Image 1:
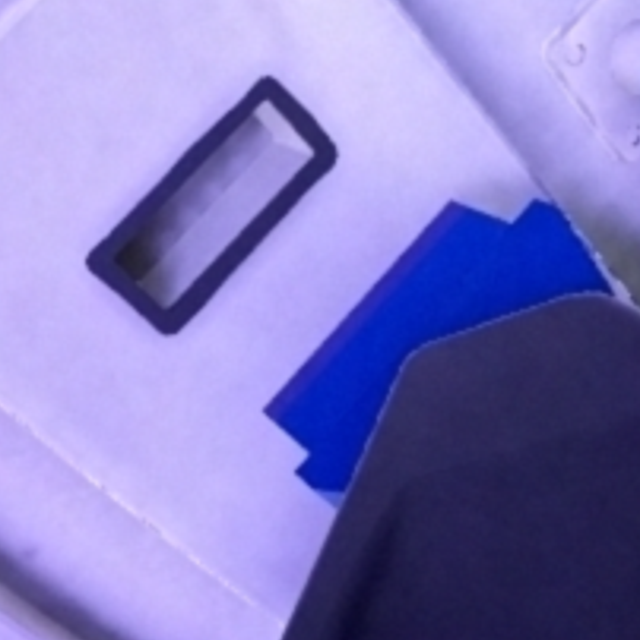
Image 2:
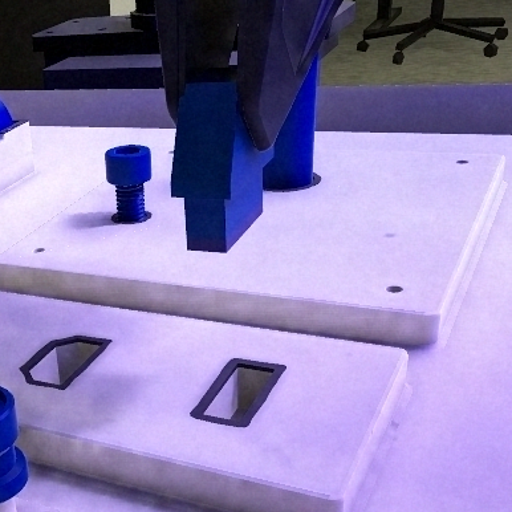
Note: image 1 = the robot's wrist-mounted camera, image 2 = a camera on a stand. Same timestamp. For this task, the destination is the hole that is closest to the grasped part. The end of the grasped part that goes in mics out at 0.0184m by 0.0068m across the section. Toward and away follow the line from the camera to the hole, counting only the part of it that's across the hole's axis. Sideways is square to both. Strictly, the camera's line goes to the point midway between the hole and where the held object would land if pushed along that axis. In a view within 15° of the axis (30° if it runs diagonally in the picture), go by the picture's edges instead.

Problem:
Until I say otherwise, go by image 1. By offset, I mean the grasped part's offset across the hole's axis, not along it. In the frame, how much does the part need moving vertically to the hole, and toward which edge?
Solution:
1.6 mm, toward the top edge
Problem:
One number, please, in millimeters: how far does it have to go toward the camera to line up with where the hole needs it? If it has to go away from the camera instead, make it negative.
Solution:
+2.2 mm
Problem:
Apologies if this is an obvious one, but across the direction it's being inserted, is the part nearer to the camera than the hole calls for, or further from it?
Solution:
further
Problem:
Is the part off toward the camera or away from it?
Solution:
away
